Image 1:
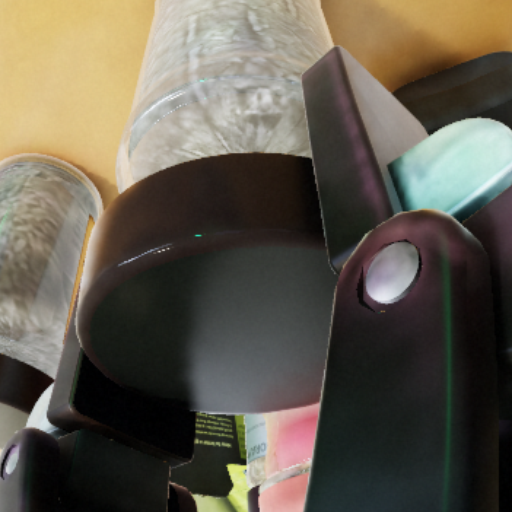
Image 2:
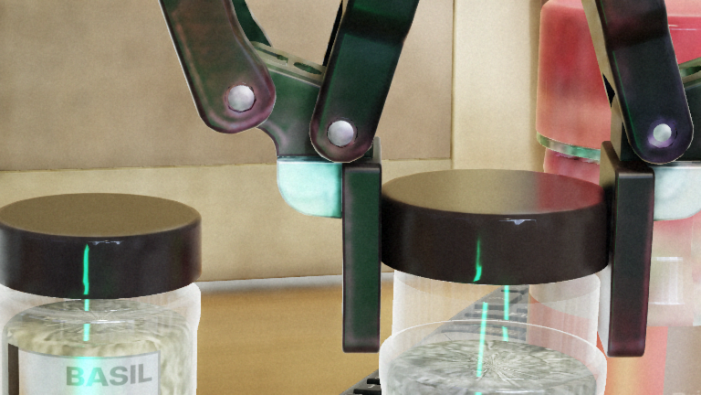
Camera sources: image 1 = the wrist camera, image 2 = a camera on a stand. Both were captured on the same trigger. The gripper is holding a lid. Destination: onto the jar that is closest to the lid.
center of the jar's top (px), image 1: (245, 189)
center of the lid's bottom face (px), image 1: (247, 271)
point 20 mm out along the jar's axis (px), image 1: (251, 285)
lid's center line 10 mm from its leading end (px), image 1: (252, 330)
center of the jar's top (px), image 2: (493, 348)
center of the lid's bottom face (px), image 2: (492, 255)
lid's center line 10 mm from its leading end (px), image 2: (493, 204)
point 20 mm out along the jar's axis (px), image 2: (498, 248)
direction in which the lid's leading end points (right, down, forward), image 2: [-0.01, 0.98, 0.21]
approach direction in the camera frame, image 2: [-0.03, 0.98, 0.21]
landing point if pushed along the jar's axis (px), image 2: (488, 350)
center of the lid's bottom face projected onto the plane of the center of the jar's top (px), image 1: (243, 180)

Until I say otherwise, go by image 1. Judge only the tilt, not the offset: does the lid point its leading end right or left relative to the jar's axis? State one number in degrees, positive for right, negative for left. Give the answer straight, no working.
-1

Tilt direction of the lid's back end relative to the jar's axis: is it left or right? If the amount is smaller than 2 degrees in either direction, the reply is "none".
none

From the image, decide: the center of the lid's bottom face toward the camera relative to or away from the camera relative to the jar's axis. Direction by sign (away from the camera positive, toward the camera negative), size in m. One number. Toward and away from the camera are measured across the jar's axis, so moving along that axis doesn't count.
-0.0021

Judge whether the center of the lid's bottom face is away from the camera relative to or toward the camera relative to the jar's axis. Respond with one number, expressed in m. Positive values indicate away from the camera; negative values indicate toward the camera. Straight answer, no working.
-0.0021

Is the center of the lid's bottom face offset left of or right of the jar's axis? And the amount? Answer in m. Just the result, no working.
0.0004 m left

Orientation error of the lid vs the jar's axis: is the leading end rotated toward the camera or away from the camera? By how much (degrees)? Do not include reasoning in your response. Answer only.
1 degree away

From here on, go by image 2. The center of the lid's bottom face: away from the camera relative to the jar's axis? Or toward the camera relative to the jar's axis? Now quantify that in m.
0.0019 m toward

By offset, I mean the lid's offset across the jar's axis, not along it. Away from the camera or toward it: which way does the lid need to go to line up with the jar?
away
